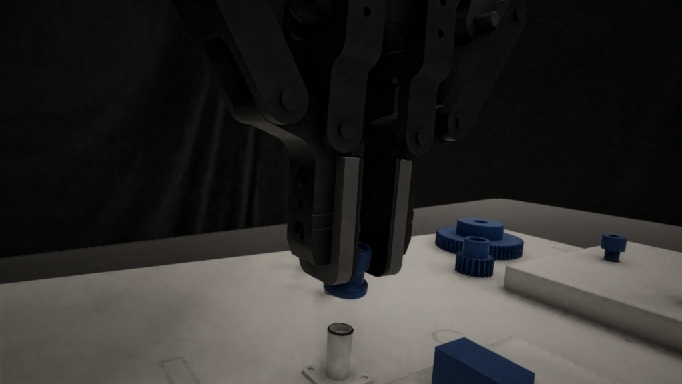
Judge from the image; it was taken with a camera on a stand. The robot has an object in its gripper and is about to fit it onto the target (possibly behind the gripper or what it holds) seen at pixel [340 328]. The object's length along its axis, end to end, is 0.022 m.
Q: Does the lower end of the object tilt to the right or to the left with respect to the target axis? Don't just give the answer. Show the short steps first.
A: Lower end at (344, 289)
10 mm back along its center line: (349, 260)
If it were straight, that would be at (347, 259)
The difference has a component of 2.2 px to the right
At about 3.13 px/mm, that's 2.2 / 3.13 = 0.7 mm
Its upper end leans asin(0.7 / 10) = 4° that way, so its lower end points to the left
Answer: Left
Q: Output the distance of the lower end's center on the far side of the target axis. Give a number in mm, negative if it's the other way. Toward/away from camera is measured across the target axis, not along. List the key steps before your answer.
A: Lower end at (344, 289), target at (340, 328)
Gap along the axis ≈ 11.3 mm
Pushed straight on, it lands at (342, 323)
Its miss has a component of 5.2 px further from the camera
Scale that way ≈ 1.34 px/mm
Offset = 5.2 / 1.34 = 3.9 mm
Answer: +3.9
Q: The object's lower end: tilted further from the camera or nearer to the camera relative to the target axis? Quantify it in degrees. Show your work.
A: Lower end at (344, 289)
10 mm back along its center line: (349, 260)
If it were straight, that would be at (347, 259)
The difference has a component of 0.6 px nearer to the camera
At about 0.89 px/mm, that's 0.6 / 0.89 = 0.7 mm
Its upper end leans asin(0.7 / 10) = 4° that way, so its lower end points further from the camera
Answer: 4° further
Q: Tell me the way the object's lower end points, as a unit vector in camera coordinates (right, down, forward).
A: [-0.13, 0.97, 0.20]
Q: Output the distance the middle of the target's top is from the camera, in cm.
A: 14.6 cm
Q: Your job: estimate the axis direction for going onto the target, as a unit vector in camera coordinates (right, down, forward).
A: [-0.07, 0.99, 0.13]
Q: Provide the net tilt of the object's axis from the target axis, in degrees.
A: 6
